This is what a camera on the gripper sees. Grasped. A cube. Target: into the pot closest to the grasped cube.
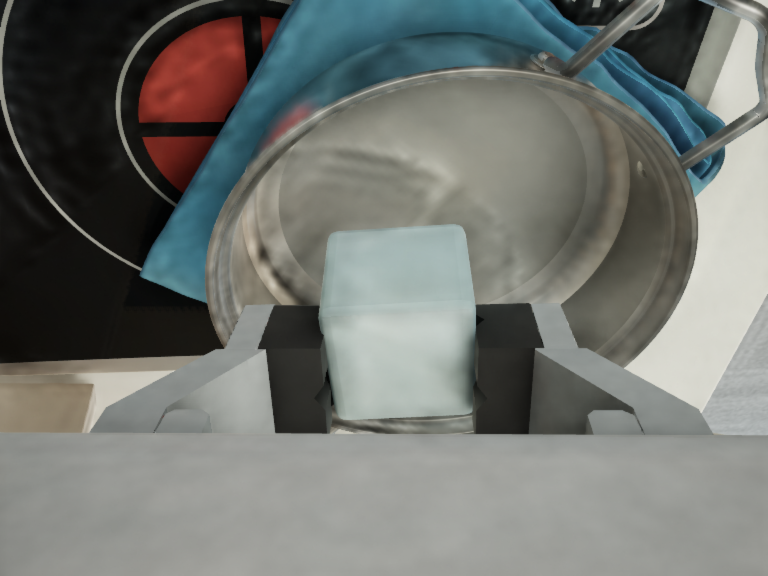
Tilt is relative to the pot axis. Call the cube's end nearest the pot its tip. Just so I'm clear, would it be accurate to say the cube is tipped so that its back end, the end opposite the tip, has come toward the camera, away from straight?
Yes

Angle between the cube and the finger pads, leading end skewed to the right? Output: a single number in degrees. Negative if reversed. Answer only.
-1

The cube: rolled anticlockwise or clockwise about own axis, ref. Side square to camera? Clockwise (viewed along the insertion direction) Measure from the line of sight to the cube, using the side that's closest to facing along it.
anticlockwise

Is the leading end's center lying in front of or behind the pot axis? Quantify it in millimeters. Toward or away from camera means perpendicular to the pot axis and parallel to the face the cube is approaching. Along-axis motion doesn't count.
in front, 16 mm

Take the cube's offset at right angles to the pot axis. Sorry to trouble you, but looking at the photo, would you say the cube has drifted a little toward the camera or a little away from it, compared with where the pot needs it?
toward

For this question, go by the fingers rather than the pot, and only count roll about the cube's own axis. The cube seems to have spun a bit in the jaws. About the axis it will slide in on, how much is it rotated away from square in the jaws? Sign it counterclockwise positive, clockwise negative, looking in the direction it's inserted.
3°

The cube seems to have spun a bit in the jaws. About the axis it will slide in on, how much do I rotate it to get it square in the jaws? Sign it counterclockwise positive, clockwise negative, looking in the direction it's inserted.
-3°
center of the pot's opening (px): (453, 294)
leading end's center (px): (399, 278)
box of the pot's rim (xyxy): [215, 77, 688, 432]
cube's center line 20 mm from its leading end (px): (401, 355)
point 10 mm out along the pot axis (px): (461, 329)
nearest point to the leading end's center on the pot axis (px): (460, 325)
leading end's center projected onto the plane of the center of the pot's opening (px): (395, 247)
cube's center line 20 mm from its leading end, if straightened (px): (412, 361)
